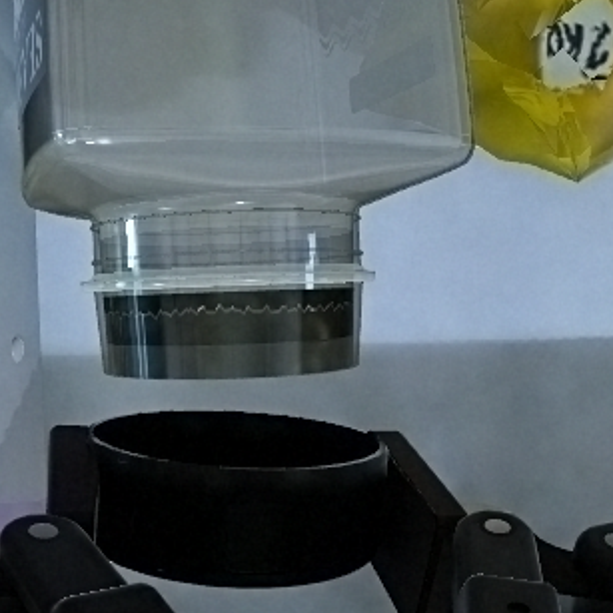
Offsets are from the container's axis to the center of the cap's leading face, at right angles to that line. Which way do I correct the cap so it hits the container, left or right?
left
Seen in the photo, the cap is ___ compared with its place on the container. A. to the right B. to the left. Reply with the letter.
A
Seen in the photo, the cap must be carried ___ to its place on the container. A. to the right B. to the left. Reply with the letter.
B
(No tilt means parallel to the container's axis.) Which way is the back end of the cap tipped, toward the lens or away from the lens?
Away from the lens
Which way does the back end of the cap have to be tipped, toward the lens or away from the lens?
Toward the lens
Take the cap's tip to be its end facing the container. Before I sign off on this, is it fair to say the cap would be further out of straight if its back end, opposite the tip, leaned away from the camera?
Yes
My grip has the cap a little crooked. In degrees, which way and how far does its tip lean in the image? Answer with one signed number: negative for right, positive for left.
-5°
